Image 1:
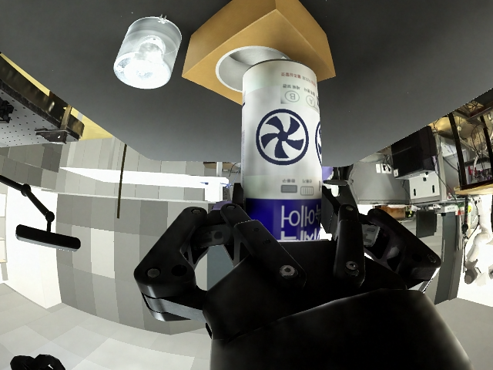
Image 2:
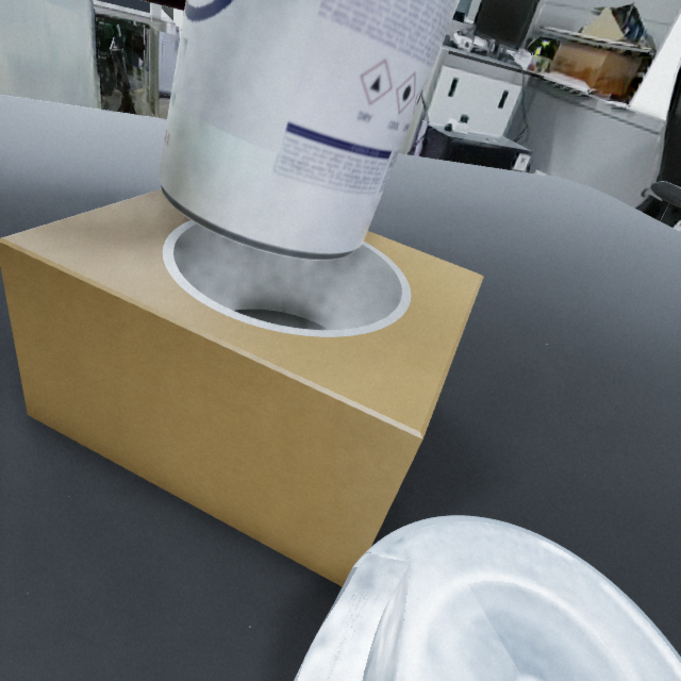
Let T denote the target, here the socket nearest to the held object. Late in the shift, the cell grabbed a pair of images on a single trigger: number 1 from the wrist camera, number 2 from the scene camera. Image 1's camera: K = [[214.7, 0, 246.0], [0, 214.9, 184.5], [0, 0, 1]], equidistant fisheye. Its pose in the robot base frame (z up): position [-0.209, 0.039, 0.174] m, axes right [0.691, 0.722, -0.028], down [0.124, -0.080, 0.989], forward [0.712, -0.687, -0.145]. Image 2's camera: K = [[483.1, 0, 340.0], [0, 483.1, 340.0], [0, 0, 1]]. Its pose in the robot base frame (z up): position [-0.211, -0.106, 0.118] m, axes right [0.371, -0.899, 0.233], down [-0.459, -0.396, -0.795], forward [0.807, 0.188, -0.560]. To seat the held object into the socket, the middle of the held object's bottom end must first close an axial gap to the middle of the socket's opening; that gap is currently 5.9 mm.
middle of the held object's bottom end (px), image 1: [279, 77]
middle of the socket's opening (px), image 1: [255, 73]
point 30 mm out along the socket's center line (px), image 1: [255, 102]
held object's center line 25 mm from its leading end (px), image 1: [280, 104]
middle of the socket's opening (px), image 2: [293, 263]
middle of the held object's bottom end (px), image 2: [264, 212]
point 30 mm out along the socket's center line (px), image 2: [315, 153]
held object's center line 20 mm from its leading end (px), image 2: [283, 144]
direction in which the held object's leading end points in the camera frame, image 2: [-0.34, 0.80, 0.49]
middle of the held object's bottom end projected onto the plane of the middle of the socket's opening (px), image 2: [261, 231]
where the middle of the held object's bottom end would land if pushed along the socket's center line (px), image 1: [279, 72]
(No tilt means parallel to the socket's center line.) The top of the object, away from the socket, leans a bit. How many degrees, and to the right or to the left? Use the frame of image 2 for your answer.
6° to the right
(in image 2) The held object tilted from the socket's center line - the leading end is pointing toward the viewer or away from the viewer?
toward
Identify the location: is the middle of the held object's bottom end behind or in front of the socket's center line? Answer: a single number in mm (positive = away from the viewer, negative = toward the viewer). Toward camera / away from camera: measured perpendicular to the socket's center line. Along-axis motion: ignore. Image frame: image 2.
17.0
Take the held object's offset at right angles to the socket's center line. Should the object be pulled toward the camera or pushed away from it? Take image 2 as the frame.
pulled
